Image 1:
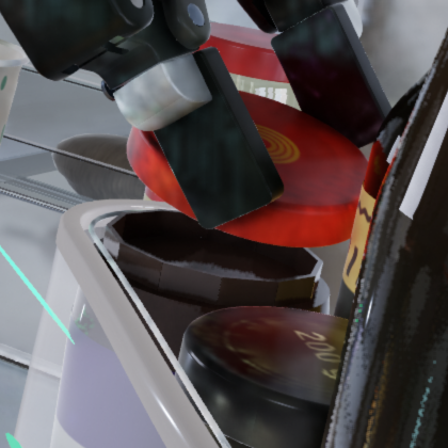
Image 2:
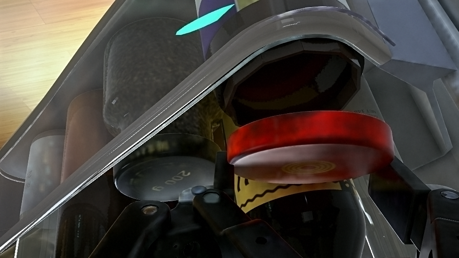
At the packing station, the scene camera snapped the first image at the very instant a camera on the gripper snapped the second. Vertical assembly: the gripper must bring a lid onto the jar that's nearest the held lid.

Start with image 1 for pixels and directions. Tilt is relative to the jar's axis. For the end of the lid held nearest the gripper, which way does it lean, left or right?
right
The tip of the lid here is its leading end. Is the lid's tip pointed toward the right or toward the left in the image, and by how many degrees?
Toward the left, 6°
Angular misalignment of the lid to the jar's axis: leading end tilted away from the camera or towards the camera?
away
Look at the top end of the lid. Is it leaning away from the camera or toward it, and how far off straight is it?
Toward the camera, 13 degrees
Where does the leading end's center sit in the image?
(247, 179)
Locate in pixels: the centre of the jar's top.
(216, 242)
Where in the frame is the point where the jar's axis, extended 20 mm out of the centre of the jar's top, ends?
(232, 168)
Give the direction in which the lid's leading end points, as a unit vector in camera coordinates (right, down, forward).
[-0.29, 0.81, 0.51]
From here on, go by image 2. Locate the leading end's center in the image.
(306, 141)
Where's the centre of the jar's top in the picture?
(294, 99)
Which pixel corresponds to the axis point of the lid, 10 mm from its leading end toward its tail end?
(308, 165)
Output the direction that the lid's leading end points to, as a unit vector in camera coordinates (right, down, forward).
[0.00, -0.94, 0.35]
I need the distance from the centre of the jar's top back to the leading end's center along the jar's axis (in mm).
18 mm
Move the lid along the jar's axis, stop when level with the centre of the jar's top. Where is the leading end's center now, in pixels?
(294, 104)
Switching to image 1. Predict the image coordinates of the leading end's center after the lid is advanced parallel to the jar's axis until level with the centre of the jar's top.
(232, 246)
